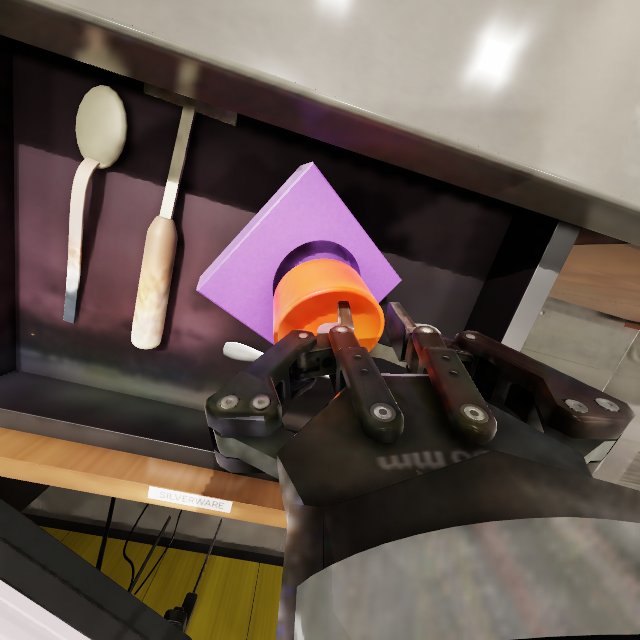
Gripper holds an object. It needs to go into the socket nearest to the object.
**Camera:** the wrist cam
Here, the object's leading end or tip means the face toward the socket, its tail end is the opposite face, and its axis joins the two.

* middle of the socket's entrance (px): [319, 288]
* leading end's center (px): [319, 298]
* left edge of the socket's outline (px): [272, 292]
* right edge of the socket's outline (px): [360, 283]
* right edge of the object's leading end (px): [361, 296]
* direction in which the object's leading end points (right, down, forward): [-0.18, -0.64, 0.75]
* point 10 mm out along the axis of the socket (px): [323, 293]
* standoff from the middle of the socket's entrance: 7.6 mm
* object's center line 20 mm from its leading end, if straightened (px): [330, 311]
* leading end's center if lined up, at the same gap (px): [322, 291]
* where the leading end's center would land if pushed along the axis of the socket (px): [315, 294]
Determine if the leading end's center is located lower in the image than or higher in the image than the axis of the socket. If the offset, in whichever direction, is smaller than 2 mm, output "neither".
lower
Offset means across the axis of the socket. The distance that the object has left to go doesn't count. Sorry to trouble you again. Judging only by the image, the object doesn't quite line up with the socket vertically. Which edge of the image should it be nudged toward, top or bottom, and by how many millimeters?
Top, 4.2 mm
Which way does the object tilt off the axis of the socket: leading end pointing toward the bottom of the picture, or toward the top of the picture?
up
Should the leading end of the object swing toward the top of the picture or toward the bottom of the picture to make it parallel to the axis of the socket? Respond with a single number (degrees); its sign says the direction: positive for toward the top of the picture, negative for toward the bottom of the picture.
-14.3
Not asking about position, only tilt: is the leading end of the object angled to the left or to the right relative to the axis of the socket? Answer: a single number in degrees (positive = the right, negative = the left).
7.1
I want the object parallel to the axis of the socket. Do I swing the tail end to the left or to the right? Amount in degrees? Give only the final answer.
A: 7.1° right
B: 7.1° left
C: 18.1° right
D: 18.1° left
A
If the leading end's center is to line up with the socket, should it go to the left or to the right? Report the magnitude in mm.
right, 2.3 mm
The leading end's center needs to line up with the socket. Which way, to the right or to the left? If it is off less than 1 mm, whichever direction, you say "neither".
right
